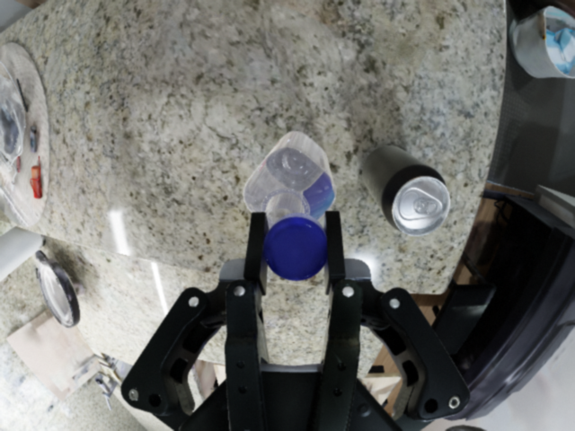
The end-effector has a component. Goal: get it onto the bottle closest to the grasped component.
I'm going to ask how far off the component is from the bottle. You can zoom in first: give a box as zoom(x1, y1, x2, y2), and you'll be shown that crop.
zoom(230, 180, 370, 320)
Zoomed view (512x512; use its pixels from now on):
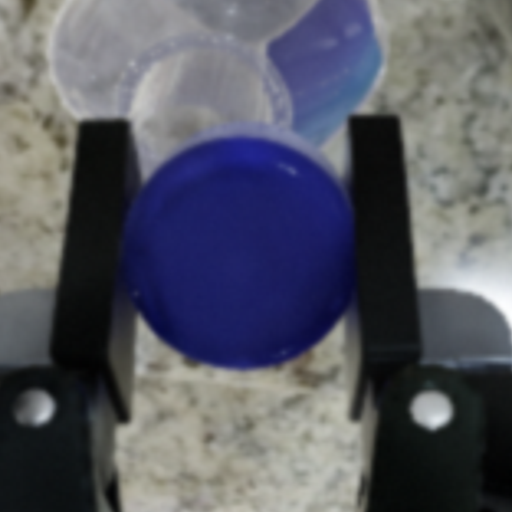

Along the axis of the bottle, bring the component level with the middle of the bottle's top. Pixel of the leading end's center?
(251, 170)

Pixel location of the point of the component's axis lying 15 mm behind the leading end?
(241, 249)

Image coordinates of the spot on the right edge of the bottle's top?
(267, 178)

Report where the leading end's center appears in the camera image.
(245, 227)

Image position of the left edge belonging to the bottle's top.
(113, 153)

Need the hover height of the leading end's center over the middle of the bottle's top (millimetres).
18

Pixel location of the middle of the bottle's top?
(190, 166)

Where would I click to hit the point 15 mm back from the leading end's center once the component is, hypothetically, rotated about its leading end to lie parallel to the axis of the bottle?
(239, 284)

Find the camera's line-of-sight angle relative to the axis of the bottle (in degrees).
27

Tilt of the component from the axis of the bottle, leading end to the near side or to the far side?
far side

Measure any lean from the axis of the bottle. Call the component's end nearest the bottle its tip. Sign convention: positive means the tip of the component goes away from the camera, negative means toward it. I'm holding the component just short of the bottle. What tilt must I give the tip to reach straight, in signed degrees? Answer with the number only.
-19

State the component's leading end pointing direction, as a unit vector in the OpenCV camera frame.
[0.07, -0.09, 0.99]
